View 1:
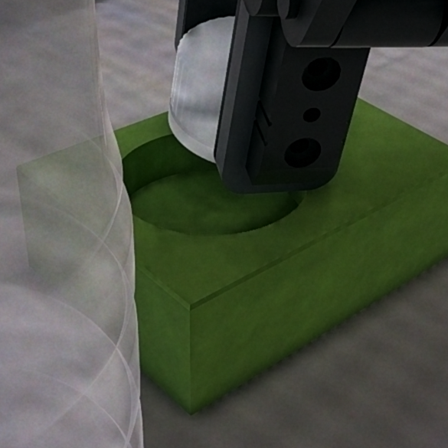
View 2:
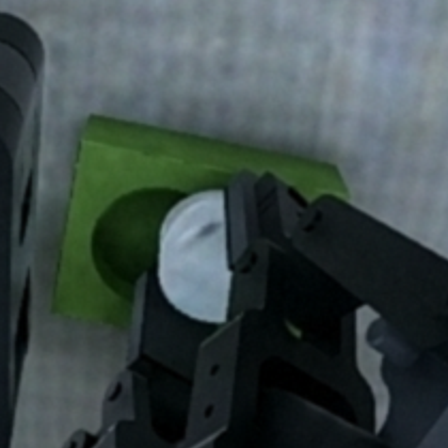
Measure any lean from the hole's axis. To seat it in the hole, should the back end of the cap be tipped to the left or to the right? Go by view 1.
left

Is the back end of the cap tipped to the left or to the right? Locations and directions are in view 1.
right

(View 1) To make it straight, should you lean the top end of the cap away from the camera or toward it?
away

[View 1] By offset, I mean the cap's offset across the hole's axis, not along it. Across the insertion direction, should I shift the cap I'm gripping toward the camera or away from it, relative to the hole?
I should shift it toward the camera.

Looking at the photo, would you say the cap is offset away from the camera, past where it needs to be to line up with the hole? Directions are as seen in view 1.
Yes

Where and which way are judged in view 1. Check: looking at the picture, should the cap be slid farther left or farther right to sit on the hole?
Farther left

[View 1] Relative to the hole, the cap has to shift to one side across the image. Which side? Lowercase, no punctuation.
left

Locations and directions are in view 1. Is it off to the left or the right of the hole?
right
